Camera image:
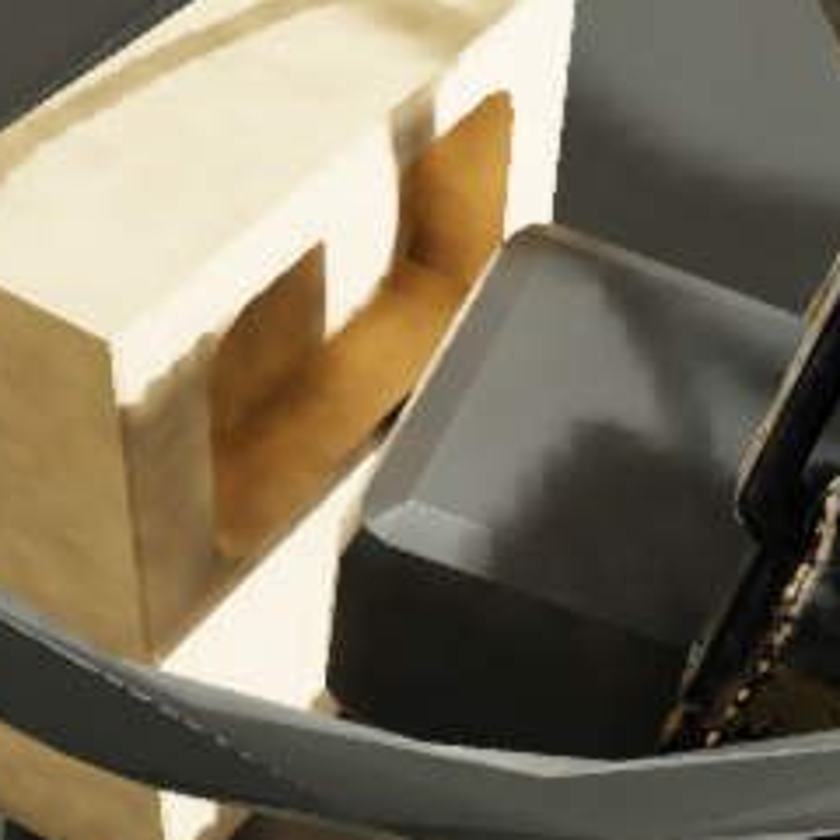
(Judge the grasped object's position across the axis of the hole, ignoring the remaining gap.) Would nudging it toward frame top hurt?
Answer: No

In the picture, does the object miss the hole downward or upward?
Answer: It misses downward in the picture.

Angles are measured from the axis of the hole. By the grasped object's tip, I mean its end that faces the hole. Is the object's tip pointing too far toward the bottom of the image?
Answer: Yes

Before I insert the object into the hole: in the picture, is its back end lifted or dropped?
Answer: Lifted

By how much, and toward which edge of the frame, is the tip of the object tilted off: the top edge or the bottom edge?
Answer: 6° toward the bottom edge

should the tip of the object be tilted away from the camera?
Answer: yes

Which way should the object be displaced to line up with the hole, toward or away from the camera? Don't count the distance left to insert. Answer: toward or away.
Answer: away
